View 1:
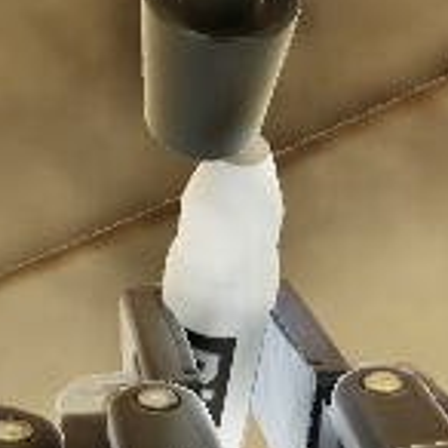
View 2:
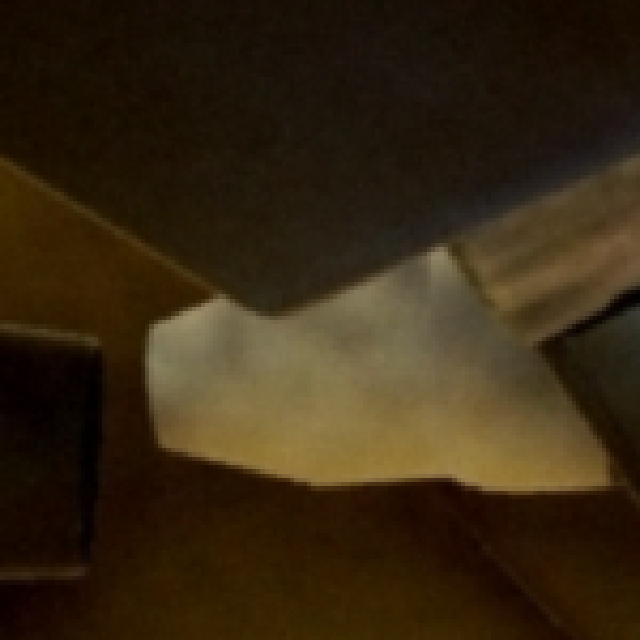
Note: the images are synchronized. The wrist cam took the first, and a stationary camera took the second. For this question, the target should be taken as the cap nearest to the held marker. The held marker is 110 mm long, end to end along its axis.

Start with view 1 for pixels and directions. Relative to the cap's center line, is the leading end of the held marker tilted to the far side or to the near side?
far side
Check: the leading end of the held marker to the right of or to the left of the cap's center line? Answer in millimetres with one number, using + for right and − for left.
+5.7
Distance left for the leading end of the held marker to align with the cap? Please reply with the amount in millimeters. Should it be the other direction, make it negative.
+5.7
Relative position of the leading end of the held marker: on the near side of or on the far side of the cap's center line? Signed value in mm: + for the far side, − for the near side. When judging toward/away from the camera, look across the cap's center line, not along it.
-0.2
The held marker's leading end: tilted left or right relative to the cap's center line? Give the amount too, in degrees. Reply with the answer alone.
2° left
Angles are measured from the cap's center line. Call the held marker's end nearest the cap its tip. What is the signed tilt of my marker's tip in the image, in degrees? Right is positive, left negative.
-2°
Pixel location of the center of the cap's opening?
x=202, y=118
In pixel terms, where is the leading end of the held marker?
x=241, y=147
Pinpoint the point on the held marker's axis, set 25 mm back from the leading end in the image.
x=221, y=279
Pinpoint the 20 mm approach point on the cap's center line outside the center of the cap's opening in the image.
x=187, y=211
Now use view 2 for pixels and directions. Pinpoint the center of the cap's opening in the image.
x=86, y=456
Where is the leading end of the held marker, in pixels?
x=159, y=386
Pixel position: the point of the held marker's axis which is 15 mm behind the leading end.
x=388, y=368
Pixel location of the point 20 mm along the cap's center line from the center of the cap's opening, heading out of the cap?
x=399, y=475
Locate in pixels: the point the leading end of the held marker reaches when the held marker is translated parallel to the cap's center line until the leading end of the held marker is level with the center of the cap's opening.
x=95, y=382
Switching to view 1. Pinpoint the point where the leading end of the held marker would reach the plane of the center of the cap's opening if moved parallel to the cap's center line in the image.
x=245, y=126
